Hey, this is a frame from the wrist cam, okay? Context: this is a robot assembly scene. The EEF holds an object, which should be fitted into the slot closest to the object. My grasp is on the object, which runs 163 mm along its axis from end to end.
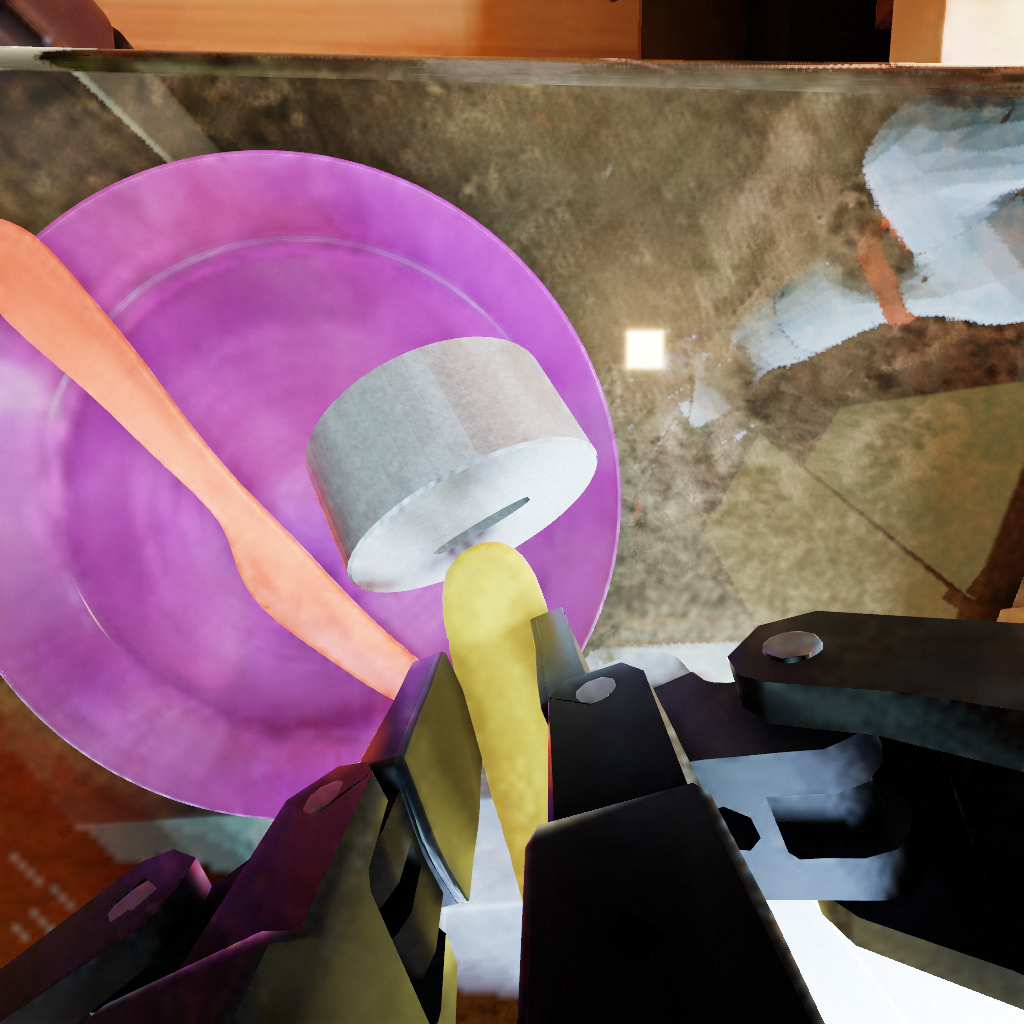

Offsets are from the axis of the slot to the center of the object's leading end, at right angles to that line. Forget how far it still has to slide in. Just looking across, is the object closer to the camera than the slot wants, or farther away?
farther away

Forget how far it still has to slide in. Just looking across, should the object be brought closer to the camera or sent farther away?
closer

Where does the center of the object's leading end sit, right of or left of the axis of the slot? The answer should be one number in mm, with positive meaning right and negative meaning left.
-3

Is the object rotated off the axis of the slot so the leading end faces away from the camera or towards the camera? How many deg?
Away, 1°
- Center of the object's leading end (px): (475, 545)
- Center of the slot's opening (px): (481, 526)
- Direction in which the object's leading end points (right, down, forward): [-0.29, -0.89, 0.36]
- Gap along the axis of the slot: 1 mm
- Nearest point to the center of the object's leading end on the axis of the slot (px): (484, 531)
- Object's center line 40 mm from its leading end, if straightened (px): (564, 717)
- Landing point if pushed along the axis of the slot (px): (473, 540)
